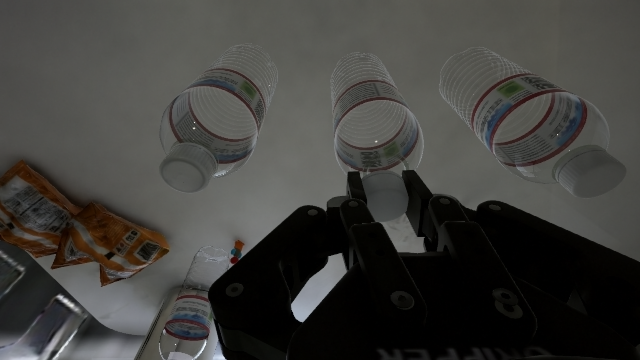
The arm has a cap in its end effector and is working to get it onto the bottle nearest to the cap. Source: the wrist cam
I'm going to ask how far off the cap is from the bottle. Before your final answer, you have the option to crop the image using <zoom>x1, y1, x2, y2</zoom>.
<zoom>280, 110, 420, 250</zoom>
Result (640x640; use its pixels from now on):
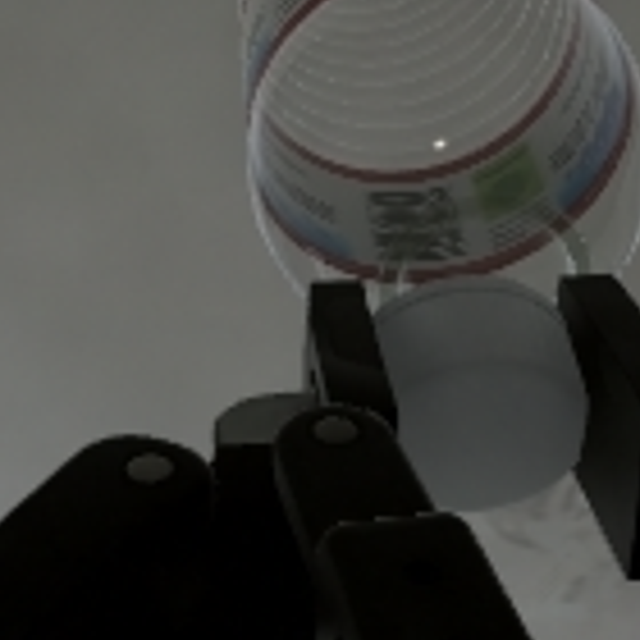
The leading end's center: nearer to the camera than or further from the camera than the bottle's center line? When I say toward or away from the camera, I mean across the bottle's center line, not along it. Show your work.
Leading end at (457,359), bottle at (484,288)
Gap along the axis ≈ 16.3 mm
Pushed straight on, it lands at (437,285)
Its miss has a component of 15.8 px nearer to the camera
Scale that way ≈ 5.65 px/mm
Offset = 15.8 / 5.65 = 2.8 mm
=> nearer
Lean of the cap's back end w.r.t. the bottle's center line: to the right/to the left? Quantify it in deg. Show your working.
Leading end at (457,359)
10 mm back along its center line: (470,414)
If it were straight, that would be at (470,411)
The difference has a component of 1.0 px to the left
At about 8.28 px/mm, that's 1.0 / 8.28 = 0.1 mm
Its back end leans asin(0.1 / 10) = 1° that way, so its leading end points to the right
=> left, 1°
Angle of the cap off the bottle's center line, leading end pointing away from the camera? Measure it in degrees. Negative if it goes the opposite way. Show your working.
Leading end at (457,359)
10 mm back along its center line: (470,414)
If it were straight, that would be at (470,411)
The difference has a component of 2.2 px further from the camera
At about 5.95 px/mm, that's 2.2 / 5.95 = 0.4 mm
Its back end leans asin(0.4 / 10) = 2° that way, so its leading end points nearer to the camera
=> -2
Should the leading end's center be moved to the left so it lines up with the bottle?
no
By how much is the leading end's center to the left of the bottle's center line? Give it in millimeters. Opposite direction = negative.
6.0
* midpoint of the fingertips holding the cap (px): (454,343)
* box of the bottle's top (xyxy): [377, 199, 592, 369]
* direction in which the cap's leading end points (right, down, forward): [0.00, -0.64, 0.77]
